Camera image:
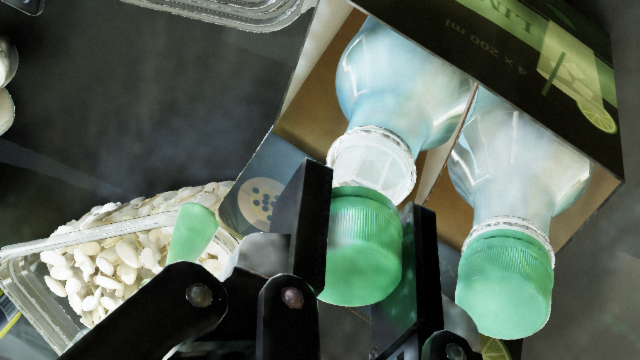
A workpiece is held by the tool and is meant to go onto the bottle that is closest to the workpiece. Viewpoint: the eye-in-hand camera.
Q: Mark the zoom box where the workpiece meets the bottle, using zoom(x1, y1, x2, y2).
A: zoom(270, 110, 450, 290)
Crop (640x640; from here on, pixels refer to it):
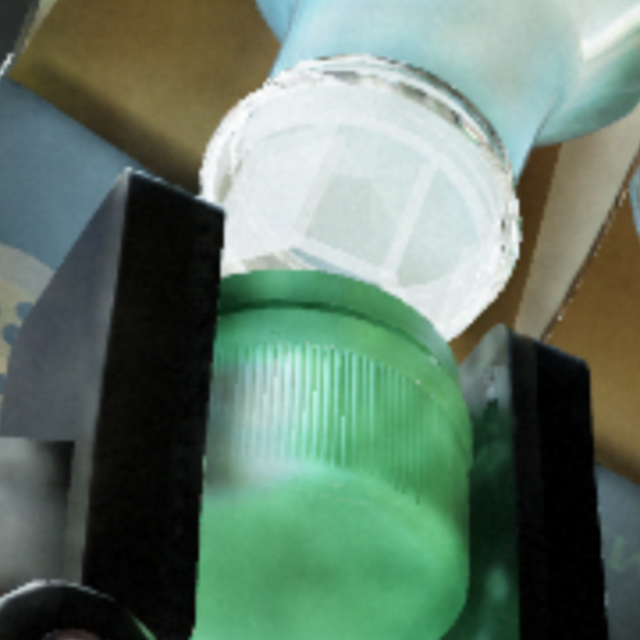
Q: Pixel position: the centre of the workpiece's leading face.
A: (289, 387)
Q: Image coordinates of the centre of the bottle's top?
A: (301, 346)
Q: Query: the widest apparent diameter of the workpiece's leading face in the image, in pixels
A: 342 px
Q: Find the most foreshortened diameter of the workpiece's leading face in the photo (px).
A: 231 px
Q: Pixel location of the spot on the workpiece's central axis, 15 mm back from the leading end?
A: (283, 550)
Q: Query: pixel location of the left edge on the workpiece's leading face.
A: (123, 352)
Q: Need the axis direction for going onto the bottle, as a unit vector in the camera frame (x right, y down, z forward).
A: [0.29, -0.57, 0.77]
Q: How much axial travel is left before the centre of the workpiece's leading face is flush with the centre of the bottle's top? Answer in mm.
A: 5.5 mm
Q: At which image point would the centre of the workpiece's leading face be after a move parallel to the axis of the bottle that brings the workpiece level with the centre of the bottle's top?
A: (308, 342)
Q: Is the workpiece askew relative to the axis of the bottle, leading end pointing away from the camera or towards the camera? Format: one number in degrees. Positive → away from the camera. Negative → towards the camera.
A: -4
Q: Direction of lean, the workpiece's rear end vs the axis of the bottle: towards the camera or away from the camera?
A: away
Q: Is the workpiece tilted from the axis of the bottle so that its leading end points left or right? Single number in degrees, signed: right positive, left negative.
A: -15
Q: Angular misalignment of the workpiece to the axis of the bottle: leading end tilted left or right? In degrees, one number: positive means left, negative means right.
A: 15
